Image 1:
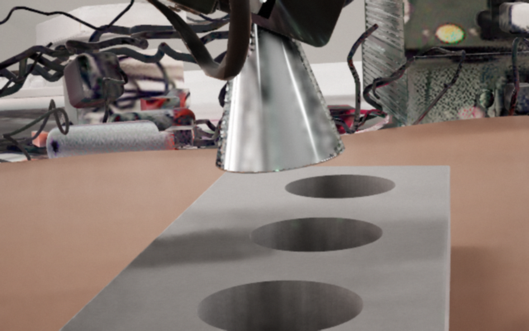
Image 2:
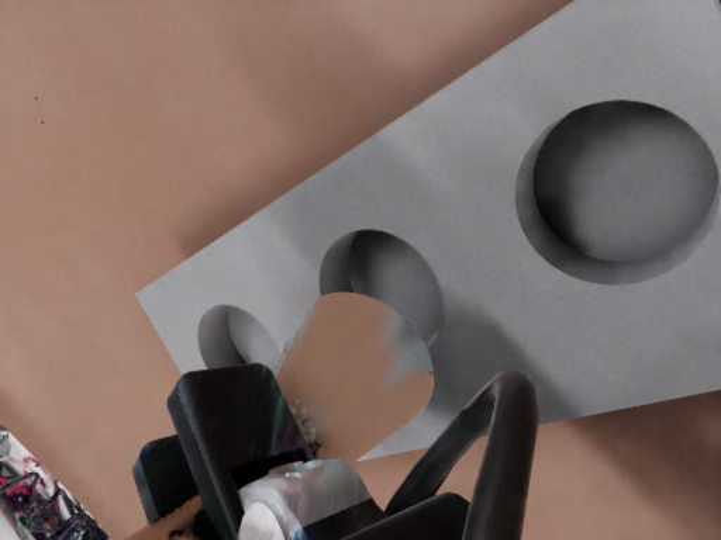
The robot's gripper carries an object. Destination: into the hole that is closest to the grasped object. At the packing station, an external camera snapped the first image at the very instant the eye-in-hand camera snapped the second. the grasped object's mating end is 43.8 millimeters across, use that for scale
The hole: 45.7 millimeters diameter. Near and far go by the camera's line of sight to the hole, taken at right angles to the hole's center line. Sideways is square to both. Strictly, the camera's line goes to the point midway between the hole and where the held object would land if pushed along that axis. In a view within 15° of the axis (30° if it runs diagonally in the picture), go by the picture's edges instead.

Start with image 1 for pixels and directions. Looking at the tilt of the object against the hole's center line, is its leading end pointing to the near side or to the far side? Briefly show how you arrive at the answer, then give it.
If it were straight, the object would be seen about 79° from end-on
It's seen about 78° from end-on
Its rear end leans 79 - 78 = 1° to the near side, so its leading end points to the far side
Answer: Far side
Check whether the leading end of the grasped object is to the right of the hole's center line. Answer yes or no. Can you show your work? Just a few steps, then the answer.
Leading end at [280, 156], hole at [316, 233]
Gap along the axis ≈ 27.7 mm
Pushed straight in, it lands at [283, 236]
Its miss has a component of 32.7 px left
Scale that way ≈ 2.92 px/mm
Offset = 32.7 / 2.92 = 11.2 mm
Answer: No
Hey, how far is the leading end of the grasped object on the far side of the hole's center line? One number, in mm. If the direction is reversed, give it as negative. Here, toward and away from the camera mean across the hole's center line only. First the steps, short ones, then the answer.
Image 1: leading end at [280, 156], hole at [316, 233]
Image 2: leading end at [360, 361], hole at [377, 296]
Let g be the gap along the axis, d the offset away from image 1's camera, and s the offset to the right in image 1
s ≈ -11.2 mm
In image 1 it looks 26.1 mm out along the axis: 0.97 g + 0.26 d = 26.1
In image 2 it looks 15.2 mm out along the axis: 0.6 g + 0.8 d - 0.05 s = 15.2
Solving: g = 27.5 mm, d = -2.4 mm
Answer: -2.4
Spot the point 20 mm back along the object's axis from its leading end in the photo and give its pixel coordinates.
[272, 98]
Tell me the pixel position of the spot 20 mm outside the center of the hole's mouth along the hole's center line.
[314, 176]
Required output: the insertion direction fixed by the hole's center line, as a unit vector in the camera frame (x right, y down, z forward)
[0.04, 0.98, 0.19]
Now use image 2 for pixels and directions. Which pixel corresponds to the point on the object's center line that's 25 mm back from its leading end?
[317, 415]
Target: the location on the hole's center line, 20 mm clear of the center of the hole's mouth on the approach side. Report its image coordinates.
[345, 322]
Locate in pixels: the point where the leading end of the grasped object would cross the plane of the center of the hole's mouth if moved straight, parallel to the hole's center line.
[402, 321]
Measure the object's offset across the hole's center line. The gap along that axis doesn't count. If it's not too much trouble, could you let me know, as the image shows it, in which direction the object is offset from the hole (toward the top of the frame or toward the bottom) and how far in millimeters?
Toward the bottom of the frame, 11.4 mm
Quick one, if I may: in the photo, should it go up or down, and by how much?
Up, 11.4 mm
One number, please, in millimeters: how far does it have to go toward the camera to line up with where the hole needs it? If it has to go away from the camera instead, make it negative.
-1.3 mm
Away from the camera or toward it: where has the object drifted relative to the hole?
Toward it
